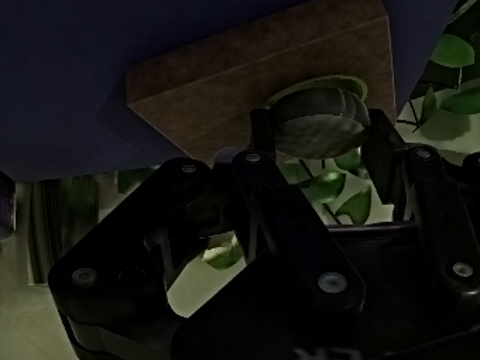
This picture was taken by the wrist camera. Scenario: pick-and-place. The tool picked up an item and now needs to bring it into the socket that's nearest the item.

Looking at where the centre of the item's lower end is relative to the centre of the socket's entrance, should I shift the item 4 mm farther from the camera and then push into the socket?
Not yet. Tilt the item's tail end 8 degrees right and 7 degrees farther from the camera, pivoting on its leading end. Then make that move, and push it straight in.
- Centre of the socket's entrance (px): x=314, y=105
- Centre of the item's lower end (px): x=315, y=109
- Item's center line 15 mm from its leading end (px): x=318, y=141
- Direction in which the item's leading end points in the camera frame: [0.00, -0.79, 0.62]
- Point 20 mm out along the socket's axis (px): x=326, y=148
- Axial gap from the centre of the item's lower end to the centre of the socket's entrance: 4 mm
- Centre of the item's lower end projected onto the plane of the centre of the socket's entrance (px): x=312, y=100
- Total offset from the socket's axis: 4 mm
